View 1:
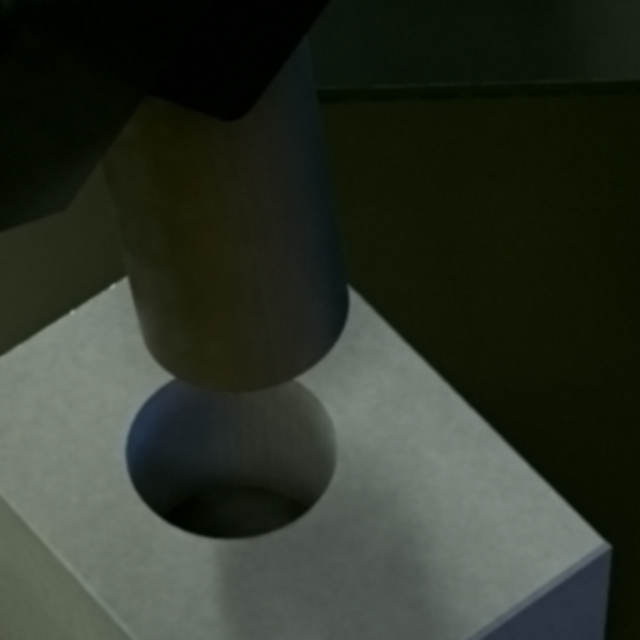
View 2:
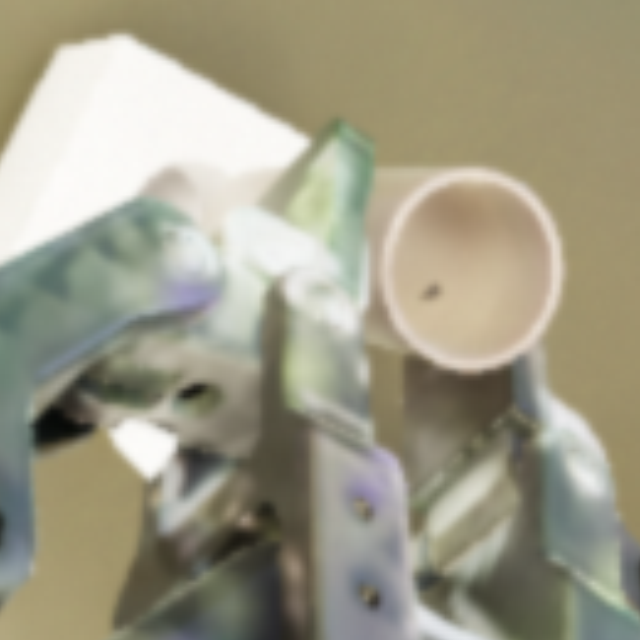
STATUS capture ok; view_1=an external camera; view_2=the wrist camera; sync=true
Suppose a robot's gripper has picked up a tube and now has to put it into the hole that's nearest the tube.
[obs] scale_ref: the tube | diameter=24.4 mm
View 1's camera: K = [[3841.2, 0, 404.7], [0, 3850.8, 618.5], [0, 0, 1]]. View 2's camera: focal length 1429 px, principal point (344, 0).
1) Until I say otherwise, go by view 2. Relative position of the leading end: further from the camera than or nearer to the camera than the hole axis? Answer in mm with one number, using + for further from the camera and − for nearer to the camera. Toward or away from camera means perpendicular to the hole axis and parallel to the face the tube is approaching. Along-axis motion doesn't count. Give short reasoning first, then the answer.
View 2: leading end at (264, 235), hole at (190, 225)
View 1: leading end at (244, 310), hole at (231, 450)
Let g be the gap along the axis, d the offset away from view 2's camera, and s the offset downward in view 2
s ≈ -0.3 mm
In view 2 it looks 13.4 mm out along the axis: 0.35 g + 0.94 d = 13.4
In view 1 it looks 15.9 mm out along the axis: 0.56 g - 0.51 d - 0.65 s = 15.9
Solving: g = 30.6 mm, d = 2.8 mm
=> +2.8

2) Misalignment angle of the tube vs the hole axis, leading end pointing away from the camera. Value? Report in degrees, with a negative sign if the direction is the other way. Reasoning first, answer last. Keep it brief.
If it were straight, the tube would be seen about 24° from end-on
It's seen about 17° from end-on
Its tail end leans 24 - 17 = 7° nearer to the camera, so its leading end points further from the camera
=> +7

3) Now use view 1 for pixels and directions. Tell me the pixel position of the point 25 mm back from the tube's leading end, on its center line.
(215, 164)

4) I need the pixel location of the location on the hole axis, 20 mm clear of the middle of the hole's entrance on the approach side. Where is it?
(225, 354)

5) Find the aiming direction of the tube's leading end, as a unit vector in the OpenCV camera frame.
[0.09, 0.58, 0.81]

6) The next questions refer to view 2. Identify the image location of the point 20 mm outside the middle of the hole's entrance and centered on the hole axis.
(228, 231)

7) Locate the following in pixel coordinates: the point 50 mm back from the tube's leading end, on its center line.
(362, 251)

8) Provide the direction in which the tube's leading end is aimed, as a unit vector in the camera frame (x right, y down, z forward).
[-0.34, 0.11, 0.93]

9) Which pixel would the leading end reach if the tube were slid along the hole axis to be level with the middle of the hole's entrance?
(204, 226)

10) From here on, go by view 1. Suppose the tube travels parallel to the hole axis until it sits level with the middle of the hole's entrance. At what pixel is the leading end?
(252, 459)
